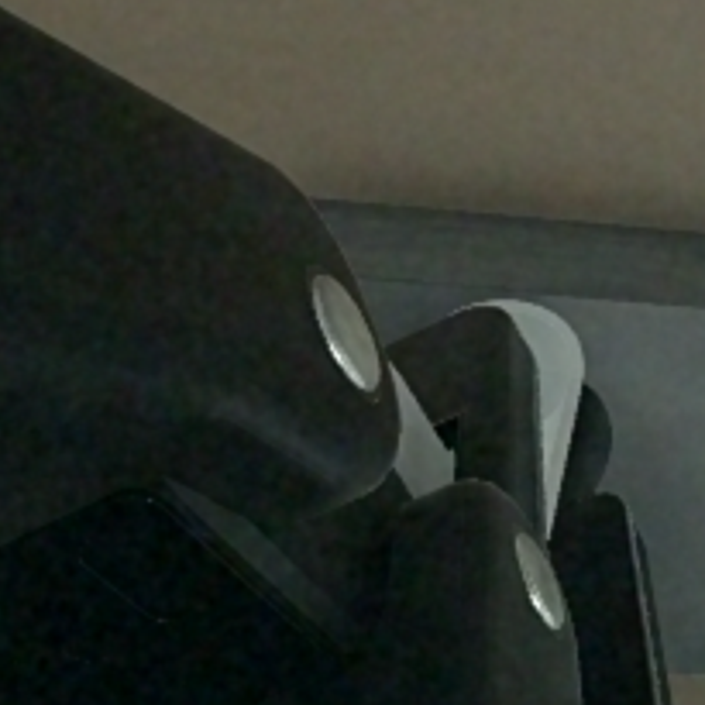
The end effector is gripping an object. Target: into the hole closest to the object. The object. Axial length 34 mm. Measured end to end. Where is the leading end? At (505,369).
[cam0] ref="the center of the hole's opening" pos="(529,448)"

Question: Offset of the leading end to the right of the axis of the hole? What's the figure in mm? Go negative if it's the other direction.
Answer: -0.3
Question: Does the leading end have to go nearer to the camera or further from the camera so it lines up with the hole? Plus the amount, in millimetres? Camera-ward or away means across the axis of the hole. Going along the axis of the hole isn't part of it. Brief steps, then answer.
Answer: Leading end at (505,369), hole at (529,448)
Gap along the axis ≈ 3.4 mm
Pushed straight in, it lands at (502,358)
Its miss has a component of 93.7 px nearer to the camera
Scale that way ≈ 9.05 px/mm
Offset = 93.7 / 9.05 = 10.4 mm
Final answer: 10.4 mm further
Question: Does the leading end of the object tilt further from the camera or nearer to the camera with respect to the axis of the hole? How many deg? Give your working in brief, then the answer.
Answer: Leading end at (505,369)
10 mm back along its center line: (490,420)
If it were straight, that would be at (514,405)
The difference has a component of 10.4 px further from the camera
At about 10.15 px/mm, that's 10.4 / 10.15 = 1.0 mm
Its tail end leans asin(1.0 / 10) = 6° that way, so its leading end points nearer to the camera
Final answer: 6° nearer
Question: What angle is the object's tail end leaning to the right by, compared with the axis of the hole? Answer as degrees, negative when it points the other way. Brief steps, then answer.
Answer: Leading end at (505,369)
10 mm back along its center line: (490,420)
If it were straight, that would be at (514,405)
The difference has a component of 27.4 px to the left
At about 10.91 px/mm, that's 27.4 / 10.91 = 2.5 mm
Its tail end leans asin(2.5 / 10) = 14° that way, so its leading end points to the right
Final answer: -14
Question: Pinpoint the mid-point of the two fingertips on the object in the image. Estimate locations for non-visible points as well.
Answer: (461,473)
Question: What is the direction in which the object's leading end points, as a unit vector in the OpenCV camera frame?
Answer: [0.16, -0.48, 0.86]
